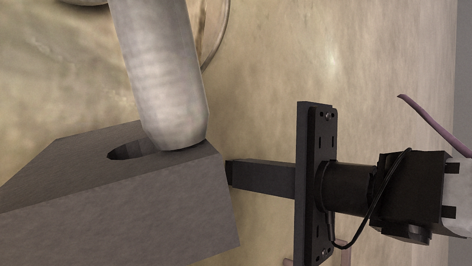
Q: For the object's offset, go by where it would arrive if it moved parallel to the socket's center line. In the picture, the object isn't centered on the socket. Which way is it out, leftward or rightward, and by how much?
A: Rightward, 13 mm

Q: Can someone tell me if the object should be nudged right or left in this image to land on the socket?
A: It should be nudged left.

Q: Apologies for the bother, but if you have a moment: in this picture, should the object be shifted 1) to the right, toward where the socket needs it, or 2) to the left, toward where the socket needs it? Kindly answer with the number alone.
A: 2

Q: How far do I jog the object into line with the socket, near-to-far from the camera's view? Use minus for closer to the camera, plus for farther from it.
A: +12 mm

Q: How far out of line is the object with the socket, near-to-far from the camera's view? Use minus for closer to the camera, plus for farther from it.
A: -12 mm

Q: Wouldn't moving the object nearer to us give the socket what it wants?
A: No
